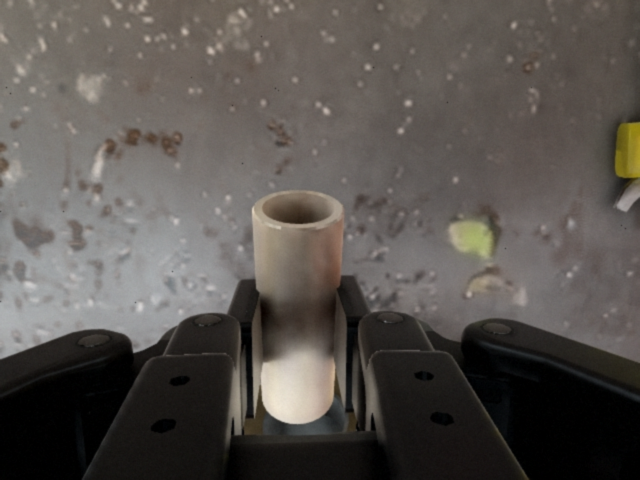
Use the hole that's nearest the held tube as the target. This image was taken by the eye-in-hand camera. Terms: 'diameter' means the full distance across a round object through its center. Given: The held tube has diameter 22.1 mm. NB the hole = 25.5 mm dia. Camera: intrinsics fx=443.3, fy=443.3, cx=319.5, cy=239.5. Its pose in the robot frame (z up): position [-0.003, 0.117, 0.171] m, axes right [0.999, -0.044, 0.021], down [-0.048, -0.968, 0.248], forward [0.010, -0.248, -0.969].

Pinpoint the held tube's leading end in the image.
(297, 394)

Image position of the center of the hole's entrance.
(305, 420)

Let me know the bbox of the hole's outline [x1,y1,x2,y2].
[266, 388, 344, 456]

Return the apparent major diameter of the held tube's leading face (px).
72 px

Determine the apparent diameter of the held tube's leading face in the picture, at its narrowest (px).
57 px

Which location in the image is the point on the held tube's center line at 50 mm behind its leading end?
(298, 257)

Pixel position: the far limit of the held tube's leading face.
(293, 368)

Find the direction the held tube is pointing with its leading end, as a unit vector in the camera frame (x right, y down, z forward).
[-0.03, 0.87, 0.49]

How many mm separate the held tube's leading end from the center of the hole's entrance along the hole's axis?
12.3 mm

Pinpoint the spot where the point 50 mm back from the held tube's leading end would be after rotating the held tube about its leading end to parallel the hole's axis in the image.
(271, 260)

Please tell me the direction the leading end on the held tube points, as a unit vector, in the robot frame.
[-0.06, -0.96, -0.26]

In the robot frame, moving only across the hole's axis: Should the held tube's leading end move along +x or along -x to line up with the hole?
+x

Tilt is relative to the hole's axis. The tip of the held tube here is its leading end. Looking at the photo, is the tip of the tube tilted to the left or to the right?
To the left.
